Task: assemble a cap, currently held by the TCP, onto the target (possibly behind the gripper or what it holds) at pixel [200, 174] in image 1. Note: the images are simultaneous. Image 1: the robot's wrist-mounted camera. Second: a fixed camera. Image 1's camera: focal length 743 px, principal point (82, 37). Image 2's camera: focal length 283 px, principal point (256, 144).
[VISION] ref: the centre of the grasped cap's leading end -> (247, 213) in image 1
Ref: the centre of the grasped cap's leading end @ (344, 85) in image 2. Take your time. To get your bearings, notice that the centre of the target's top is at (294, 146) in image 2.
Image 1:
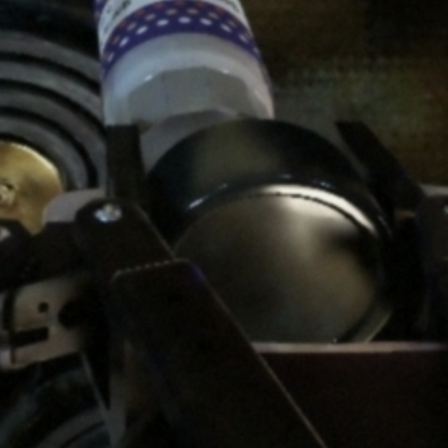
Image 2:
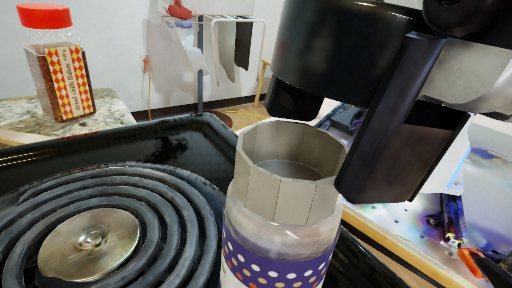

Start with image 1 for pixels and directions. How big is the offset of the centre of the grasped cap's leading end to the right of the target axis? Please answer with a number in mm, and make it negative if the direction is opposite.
+7.8

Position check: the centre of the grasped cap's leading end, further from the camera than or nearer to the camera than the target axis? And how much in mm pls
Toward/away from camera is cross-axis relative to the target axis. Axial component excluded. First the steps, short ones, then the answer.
Image 1: leading end at (247, 213), target at (200, 174)
Image 2: leading end at (344, 85), target at (294, 146)
Let g be the gap along the axis, d the offset away from image 1's camera, and s the offset to the right in image 1
s ≈ 7.8 mm
In image 1 it looks 9.3 mm out along the axis: 0.63 g + 0.77 d - 0.03 s = 9.3
In image 2 it looks 20.0 mm out along the axis: 0.86 g - 0.36 d - 0.35 s = 20.0
Solving: g = 23.5 mm, d = -6.9 mm
So: Nearer, 6.9 mm

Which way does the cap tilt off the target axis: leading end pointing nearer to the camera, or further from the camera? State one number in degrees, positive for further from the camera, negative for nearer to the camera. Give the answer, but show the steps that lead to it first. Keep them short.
Leading end at (247, 213)
20 mm back along its center line: (270, 281)
If it were straight, that would be at (270, 290)
The difference has a component of 8.2 px nearer to the camera
At about 4.08 px/mm, that's 8.2 / 4.08 = 2.0 mm
Its tail end leans asin(2.0 / 20) = 6° that way, so its leading end points further from the camera
So: +6
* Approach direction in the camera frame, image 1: [0.00, -0.47, 0.88]
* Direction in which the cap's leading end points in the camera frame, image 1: [0.01, -0.38, 0.93]
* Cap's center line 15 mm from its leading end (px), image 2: (363, 31)
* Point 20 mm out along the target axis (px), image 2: (305, 90)
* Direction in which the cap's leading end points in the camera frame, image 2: [-0.19, 0.86, 0.47]
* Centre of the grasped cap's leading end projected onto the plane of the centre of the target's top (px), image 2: (325, 153)
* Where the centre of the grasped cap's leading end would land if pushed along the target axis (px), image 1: (227, 143)
